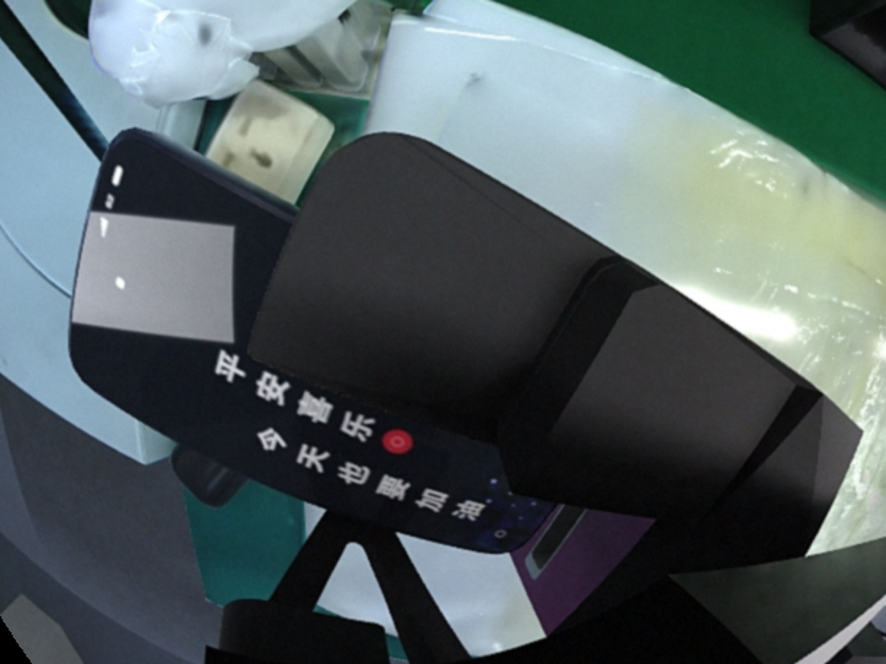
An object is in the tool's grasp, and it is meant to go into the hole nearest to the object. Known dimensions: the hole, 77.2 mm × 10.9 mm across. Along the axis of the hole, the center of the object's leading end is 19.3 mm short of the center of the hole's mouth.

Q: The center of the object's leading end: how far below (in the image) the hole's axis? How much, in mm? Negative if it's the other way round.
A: -3.9

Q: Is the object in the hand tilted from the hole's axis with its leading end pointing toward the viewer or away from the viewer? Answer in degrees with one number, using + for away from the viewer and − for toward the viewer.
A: -1

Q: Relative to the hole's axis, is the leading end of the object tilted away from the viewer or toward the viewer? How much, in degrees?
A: 1 degree toward

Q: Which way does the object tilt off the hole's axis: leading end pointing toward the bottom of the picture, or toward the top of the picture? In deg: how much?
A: 1 degree down

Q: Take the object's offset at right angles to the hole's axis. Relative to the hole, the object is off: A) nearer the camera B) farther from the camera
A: A

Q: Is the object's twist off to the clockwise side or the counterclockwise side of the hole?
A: clockwise

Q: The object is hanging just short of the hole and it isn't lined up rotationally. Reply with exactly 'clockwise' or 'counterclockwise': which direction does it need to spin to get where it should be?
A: counterclockwise
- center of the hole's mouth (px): (585, 491)
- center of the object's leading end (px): (572, 476)
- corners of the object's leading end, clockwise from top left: (621, 389), (634, 404), (526, 550), (519, 532)
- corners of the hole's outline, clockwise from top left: (632, 397), (649, 411), (539, 572), (530, 553)
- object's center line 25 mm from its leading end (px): (503, 456)
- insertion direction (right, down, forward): [0.81, 0.42, 0.40]
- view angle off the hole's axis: 51 degrees
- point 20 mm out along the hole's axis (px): (540, 480)
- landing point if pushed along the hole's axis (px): (616, 487)
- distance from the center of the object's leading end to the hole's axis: 16.2 mm
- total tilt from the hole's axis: 2 degrees
